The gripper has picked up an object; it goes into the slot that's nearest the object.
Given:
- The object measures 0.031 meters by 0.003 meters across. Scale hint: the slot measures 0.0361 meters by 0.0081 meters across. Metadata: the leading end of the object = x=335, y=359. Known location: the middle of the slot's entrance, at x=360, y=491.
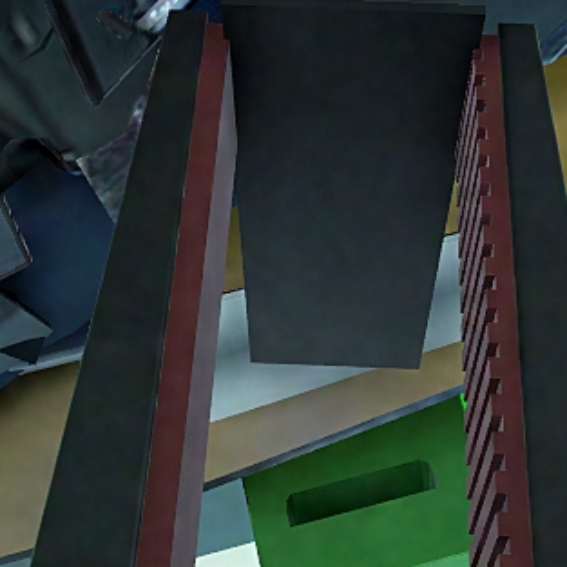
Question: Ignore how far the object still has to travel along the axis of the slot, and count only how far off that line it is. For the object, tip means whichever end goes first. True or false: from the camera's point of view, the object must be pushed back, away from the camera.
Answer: True
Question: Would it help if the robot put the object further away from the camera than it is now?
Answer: Yes
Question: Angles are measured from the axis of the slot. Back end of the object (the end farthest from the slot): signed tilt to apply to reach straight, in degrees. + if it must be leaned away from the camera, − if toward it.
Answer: 2°
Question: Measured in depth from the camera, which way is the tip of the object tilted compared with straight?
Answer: Away from the camera
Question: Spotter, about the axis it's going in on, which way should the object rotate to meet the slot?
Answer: Counterclockwise
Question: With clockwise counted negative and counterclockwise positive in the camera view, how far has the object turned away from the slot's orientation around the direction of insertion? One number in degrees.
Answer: -15°
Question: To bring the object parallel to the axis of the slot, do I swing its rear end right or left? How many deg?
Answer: 7° left
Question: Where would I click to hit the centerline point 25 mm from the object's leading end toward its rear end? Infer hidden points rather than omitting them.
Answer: x=338, y=291
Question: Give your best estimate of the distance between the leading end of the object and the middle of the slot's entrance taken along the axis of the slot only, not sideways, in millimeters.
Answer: 71.8
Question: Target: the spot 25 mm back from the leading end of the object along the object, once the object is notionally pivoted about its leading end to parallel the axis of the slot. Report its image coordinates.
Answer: x=319, y=289
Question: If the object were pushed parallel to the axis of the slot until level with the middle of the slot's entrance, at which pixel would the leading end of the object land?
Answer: x=365, y=499
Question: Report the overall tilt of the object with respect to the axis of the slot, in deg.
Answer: 7
